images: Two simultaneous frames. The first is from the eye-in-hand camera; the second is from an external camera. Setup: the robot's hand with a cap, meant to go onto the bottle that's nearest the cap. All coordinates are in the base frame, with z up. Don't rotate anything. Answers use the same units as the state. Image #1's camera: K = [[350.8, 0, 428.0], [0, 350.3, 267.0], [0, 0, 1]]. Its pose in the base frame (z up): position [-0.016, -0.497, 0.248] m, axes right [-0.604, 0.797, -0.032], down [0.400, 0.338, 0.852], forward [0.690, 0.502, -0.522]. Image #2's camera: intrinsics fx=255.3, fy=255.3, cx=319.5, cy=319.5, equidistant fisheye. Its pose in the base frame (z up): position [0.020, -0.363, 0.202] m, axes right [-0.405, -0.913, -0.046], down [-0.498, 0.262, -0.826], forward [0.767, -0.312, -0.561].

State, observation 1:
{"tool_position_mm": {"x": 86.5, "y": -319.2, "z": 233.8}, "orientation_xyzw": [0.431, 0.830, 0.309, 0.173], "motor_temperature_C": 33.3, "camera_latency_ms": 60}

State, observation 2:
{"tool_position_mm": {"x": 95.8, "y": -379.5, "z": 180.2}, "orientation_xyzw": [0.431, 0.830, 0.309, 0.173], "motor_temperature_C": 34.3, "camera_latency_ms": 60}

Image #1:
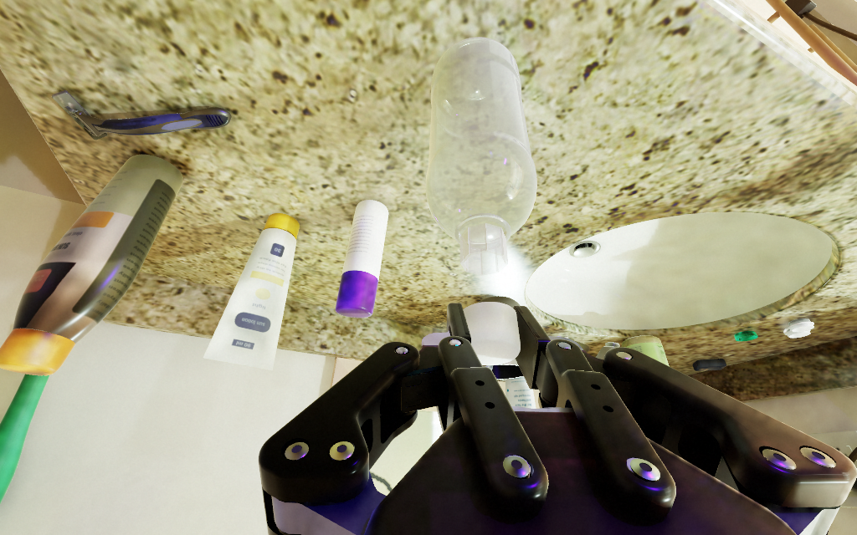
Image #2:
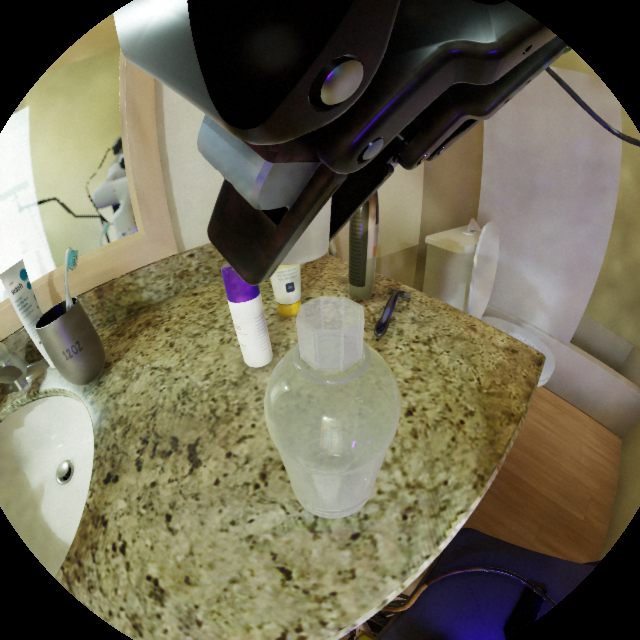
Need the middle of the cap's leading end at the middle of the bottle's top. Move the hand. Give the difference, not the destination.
{"x": -10.2, "y": -10.6, "z": -21.2}
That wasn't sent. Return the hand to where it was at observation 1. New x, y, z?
{"x": 86.5, "y": -319.2, "z": 233.8}
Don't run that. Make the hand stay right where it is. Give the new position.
{"x": 95.8, "y": -379.5, "z": 180.2}
